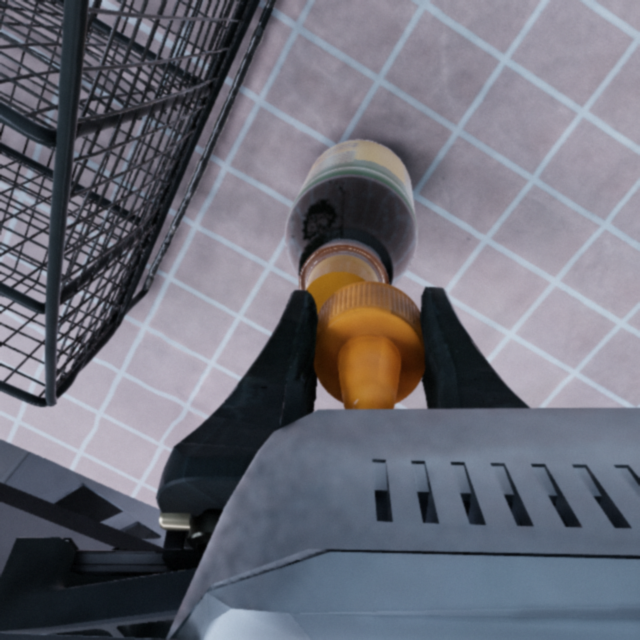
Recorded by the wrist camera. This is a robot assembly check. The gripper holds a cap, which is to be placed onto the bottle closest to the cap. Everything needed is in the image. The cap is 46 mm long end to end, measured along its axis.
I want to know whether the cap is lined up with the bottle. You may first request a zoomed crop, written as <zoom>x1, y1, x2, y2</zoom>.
<zoom>190, 200, 490, 500</zoom>
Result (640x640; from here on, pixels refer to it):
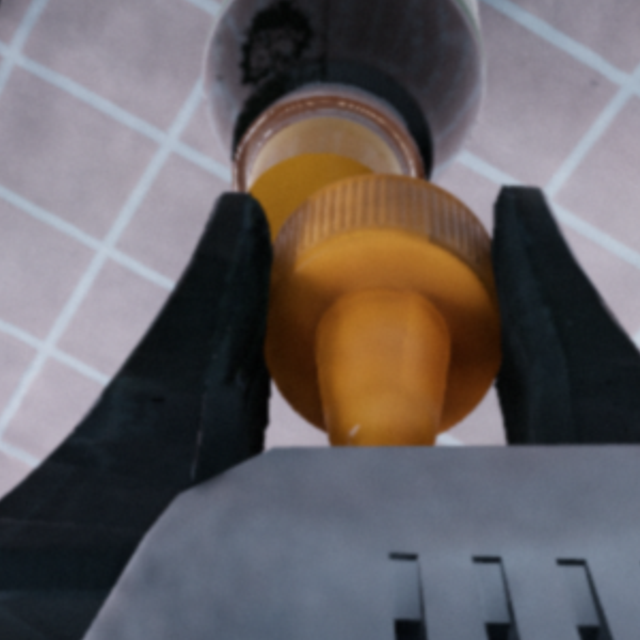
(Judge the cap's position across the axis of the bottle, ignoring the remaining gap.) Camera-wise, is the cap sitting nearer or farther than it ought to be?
nearer
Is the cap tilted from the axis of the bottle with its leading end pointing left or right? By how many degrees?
1° left
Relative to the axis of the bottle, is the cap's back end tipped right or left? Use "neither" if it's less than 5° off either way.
neither
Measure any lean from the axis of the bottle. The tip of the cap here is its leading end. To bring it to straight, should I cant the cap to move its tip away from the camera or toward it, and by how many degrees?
Tip toward the camera, 4°
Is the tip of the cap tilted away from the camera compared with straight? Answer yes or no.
yes
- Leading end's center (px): (382, 282)
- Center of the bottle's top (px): (320, 231)
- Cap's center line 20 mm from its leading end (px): (381, 346)
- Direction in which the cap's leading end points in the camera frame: [0.08, -0.37, 0.92]
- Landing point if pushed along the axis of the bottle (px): (385, 220)
